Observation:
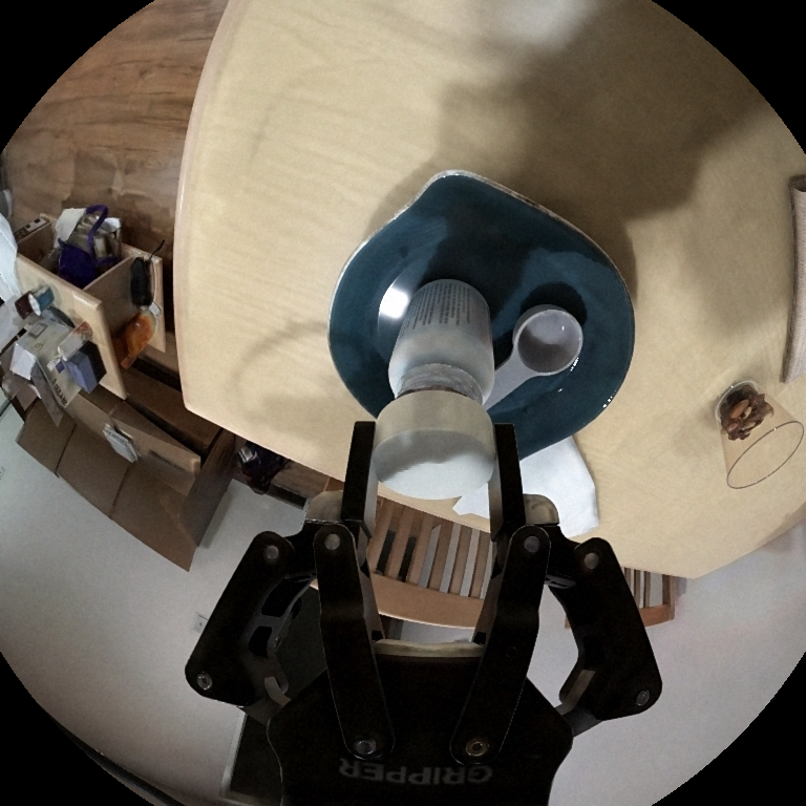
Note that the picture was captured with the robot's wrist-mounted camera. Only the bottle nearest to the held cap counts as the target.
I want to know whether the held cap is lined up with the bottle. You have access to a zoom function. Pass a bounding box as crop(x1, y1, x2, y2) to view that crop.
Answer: crop(340, 300, 510, 470)
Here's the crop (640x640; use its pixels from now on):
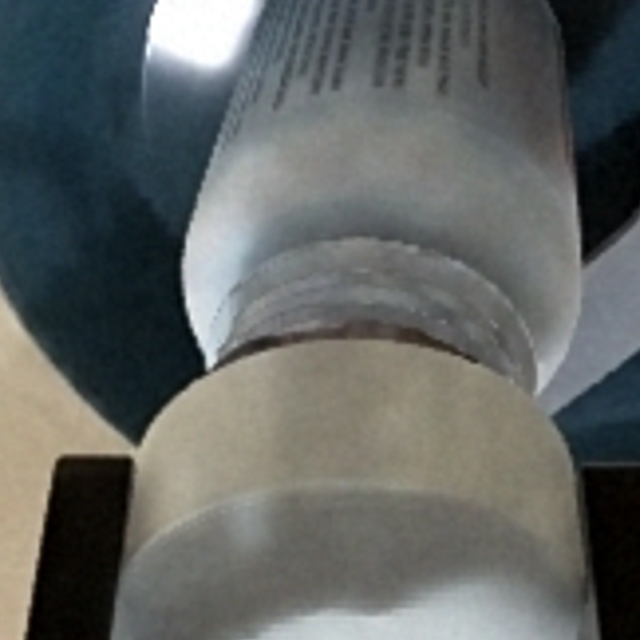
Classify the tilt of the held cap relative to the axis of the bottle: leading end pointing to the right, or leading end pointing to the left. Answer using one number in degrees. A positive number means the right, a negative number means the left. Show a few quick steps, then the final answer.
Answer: Leading end at [353, 500]
10 mm back along its center line: [352, 580]
If it were straight, that would be at [342, 580]
The difference has a component of 10.2 px to the right
At about 10.57 px/mm, that's 10.2 / 10.57 = 1.0 mm
Its rear end leans asin(1.0 / 10) = 6° that way, so its leading end points to the left
So: -6
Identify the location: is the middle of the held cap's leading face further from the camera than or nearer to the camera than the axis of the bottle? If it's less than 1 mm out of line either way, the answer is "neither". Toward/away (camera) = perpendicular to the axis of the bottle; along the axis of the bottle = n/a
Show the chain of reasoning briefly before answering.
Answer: Leading end at [353, 500], bottle at [363, 445]
Gap along the axis ≈ 12.7 mm
Pushed straight on, it lands at [366, 409]
Its miss has a component of 36.9 px nearer to the camera
Scale that way ≈ 6.3 px/mm
Offset = 36.9 / 6.3 = 5.9 mm
So: nearer
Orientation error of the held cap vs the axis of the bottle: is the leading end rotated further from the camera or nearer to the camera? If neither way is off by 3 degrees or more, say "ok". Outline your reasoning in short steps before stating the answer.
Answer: If it were straight, the held cap would be seen about 50° from end-on
It's seen about 50° from end-on
Its rear end leans 50 - 50 = 0°
So: ok
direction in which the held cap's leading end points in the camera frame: [0.07, -0.70, 0.71]
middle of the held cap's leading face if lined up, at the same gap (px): [350, 536]
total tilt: 6 degrees
